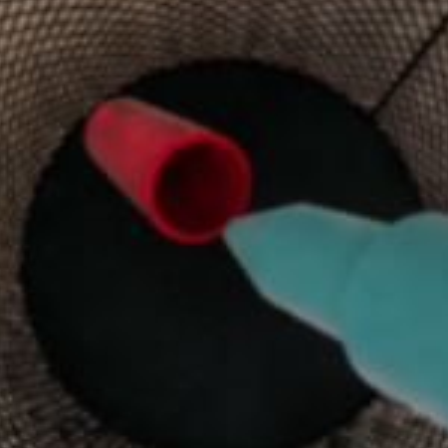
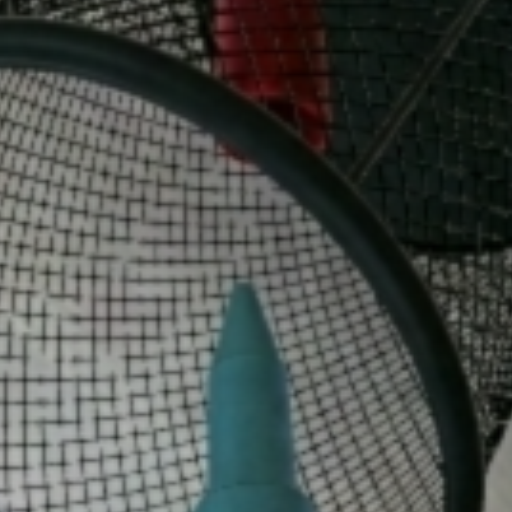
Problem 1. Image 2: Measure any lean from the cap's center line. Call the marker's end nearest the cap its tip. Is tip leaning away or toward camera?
away
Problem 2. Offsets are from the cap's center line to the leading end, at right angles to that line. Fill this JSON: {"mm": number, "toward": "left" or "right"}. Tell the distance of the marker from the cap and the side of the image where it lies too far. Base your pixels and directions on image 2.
{"mm": 4.8, "toward": "left"}
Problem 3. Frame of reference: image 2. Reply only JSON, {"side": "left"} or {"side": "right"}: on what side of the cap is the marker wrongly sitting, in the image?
{"side": "left"}
